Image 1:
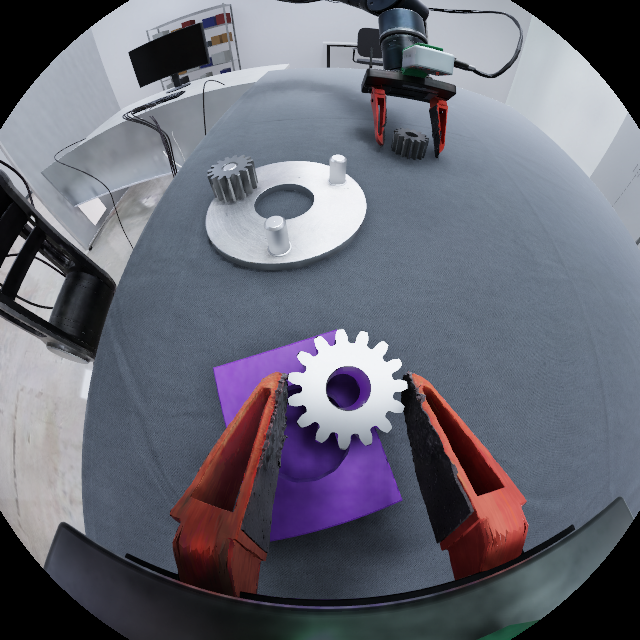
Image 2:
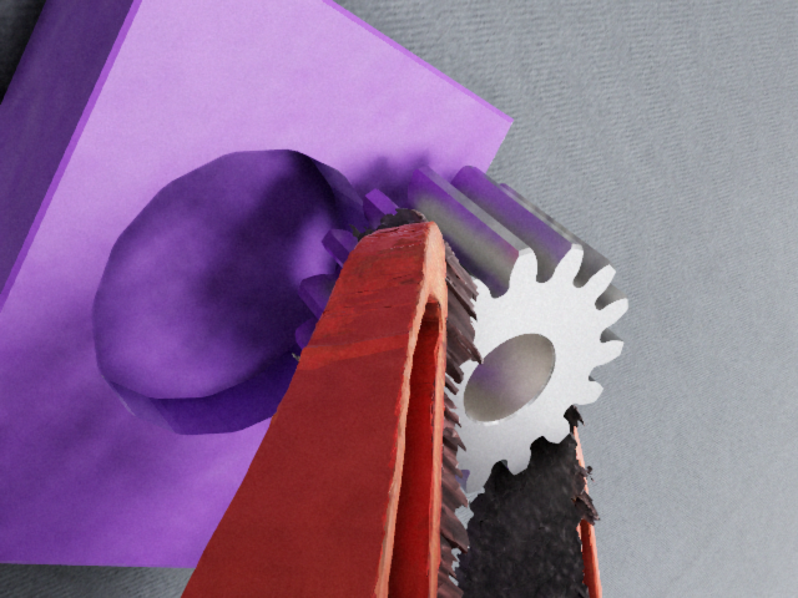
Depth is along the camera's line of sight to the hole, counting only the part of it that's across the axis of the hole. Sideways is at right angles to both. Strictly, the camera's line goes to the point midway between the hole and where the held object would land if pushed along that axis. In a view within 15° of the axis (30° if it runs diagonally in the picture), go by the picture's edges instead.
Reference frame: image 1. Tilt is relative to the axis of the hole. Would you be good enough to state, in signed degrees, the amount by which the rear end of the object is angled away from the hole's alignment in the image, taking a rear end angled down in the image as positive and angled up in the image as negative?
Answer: +7.5°
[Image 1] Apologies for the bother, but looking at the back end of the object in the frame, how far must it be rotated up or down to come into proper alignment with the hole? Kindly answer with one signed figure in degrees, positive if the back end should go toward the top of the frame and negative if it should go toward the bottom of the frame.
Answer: +7.5°
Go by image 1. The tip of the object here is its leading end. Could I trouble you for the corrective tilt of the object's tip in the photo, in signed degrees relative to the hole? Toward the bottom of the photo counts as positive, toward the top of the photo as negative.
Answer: +7.5°
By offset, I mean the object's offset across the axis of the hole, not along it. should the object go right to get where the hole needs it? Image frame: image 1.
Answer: no
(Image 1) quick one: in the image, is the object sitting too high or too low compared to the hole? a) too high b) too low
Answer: a
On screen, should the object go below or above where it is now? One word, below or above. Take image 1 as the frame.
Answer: below
